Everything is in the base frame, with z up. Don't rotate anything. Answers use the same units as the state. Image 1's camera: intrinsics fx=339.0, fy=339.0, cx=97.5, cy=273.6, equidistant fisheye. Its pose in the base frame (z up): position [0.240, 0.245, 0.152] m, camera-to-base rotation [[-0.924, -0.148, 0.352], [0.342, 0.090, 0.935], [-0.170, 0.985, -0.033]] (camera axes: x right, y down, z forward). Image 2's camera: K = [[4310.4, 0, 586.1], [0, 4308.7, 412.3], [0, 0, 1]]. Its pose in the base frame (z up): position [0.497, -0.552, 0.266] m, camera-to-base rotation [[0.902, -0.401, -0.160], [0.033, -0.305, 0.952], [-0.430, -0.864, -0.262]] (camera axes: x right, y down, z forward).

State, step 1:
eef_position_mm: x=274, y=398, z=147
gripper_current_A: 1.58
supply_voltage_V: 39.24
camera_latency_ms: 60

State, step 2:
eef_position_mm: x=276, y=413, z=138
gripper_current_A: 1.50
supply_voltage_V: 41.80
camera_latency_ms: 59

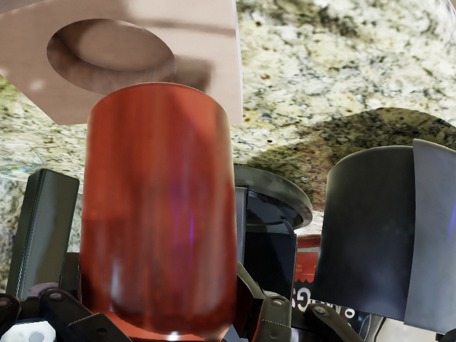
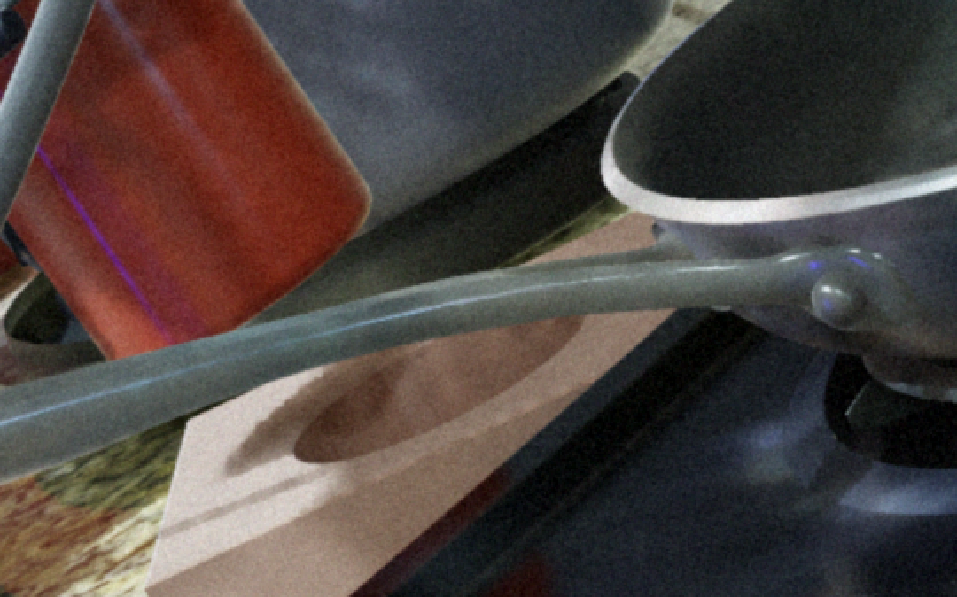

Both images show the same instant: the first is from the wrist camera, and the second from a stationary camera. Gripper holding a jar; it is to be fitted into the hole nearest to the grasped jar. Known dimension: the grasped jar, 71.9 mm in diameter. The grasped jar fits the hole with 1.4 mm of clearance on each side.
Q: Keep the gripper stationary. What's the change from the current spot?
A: x=0, y=0, z=0
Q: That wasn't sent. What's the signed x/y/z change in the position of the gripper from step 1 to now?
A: x=2, y=15, z=-9
